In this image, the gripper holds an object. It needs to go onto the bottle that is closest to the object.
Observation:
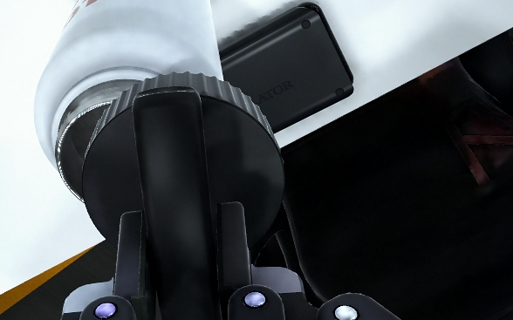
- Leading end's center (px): (182, 158)
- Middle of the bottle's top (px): (126, 162)
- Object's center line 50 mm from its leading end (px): (184, 237)
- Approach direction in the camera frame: [-0.02, -0.52, 0.85]
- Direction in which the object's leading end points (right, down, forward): [-0.01, -0.46, 0.89]
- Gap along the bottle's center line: 20.5 mm
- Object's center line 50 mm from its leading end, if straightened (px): (185, 247)
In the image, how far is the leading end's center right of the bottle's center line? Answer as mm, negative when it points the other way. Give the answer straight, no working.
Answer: 21.9
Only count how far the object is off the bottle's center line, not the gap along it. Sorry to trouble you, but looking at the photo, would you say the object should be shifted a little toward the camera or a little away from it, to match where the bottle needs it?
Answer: away
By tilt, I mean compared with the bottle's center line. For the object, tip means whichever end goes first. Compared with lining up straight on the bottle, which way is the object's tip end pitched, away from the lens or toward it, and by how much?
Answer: Away from the lens, 4.3°
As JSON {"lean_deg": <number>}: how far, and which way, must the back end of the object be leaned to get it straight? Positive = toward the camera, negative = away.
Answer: {"lean_deg": -4.3}
